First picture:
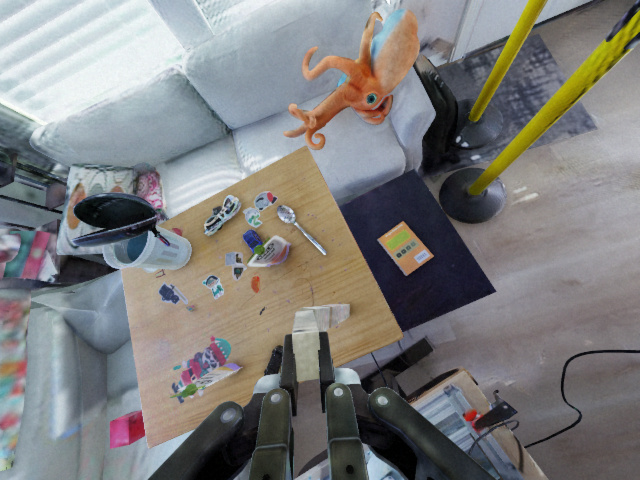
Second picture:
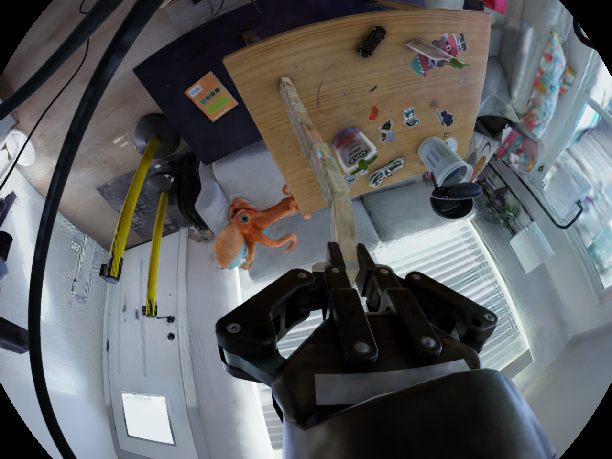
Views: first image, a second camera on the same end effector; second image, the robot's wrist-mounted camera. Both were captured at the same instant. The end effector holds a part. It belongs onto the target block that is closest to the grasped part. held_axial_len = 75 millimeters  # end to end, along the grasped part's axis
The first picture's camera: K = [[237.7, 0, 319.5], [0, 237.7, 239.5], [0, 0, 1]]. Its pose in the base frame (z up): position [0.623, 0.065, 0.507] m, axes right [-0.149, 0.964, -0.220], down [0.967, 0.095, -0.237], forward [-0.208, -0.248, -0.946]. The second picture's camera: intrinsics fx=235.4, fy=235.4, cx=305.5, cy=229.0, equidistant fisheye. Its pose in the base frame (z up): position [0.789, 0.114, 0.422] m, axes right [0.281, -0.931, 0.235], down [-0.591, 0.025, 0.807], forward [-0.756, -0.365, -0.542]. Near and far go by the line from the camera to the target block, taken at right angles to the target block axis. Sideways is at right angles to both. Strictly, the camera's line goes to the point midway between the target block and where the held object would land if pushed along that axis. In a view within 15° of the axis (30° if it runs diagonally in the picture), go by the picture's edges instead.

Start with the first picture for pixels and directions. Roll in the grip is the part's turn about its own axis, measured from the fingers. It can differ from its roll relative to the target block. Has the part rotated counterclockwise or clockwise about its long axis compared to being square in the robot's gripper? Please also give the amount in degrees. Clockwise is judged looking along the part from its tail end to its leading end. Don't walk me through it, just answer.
counterclockwise, 2 degrees

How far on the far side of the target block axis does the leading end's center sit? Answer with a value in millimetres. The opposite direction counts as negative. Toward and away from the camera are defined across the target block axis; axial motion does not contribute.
-0.5

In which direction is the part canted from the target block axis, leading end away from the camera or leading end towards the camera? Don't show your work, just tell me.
away

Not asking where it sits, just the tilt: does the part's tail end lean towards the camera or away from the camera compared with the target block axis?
towards

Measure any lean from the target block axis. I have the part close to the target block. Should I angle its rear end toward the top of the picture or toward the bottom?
Top

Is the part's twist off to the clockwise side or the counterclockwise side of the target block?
counterclockwise

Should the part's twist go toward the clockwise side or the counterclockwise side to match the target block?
clockwise

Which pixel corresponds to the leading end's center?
[305, 325]

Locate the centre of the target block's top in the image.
[306, 322]

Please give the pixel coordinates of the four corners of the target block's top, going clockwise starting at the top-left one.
[299, 307], [315, 308], [313, 338], [297, 336]

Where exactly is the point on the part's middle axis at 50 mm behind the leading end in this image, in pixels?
[306, 343]

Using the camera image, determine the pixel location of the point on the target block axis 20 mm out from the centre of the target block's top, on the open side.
[299, 324]

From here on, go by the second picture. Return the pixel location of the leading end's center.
[340, 205]

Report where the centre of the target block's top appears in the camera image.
[338, 200]

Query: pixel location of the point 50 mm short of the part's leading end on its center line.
[343, 249]

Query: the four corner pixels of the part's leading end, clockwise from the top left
[333, 193], [350, 195], [346, 216], [330, 215]

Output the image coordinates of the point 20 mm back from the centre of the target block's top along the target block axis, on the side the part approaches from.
[345, 217]

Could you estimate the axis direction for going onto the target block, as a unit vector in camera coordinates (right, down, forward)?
[-0.23, -0.81, 0.54]

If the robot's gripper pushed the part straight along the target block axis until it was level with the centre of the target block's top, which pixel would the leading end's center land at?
[337, 199]

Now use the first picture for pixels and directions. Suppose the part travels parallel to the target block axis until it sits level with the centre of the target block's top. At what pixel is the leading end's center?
[307, 324]
